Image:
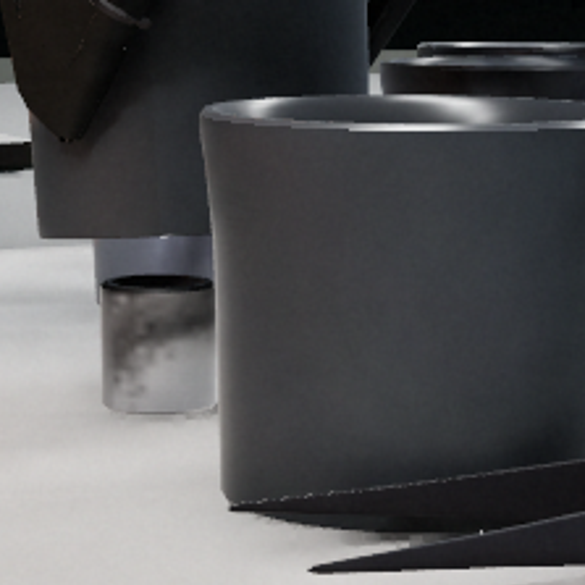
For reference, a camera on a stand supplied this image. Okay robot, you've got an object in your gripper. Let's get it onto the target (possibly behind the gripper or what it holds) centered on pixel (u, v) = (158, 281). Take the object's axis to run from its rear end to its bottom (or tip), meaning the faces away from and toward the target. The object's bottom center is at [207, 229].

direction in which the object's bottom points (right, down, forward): [0.05, 0.99, 0.11]
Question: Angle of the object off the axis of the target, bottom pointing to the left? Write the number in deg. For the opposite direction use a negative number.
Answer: -3
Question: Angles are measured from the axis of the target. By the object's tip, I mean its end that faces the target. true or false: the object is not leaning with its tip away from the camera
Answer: true
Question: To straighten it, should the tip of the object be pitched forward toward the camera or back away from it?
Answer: The tip should be pitched back away from the camera.
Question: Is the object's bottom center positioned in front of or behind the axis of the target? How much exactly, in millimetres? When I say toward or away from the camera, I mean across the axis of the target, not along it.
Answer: Unclear from this view: probably between 4.0 mm behind and 17.0 mm behind. I'd look again from closer, or from another side.
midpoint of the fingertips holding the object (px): [149, 86]
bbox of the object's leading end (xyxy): [38, 220, 371, 239]
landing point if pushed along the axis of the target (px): [207, 274]
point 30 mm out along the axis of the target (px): [155, 85]
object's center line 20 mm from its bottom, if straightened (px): [205, 101]
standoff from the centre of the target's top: 7.1 mm
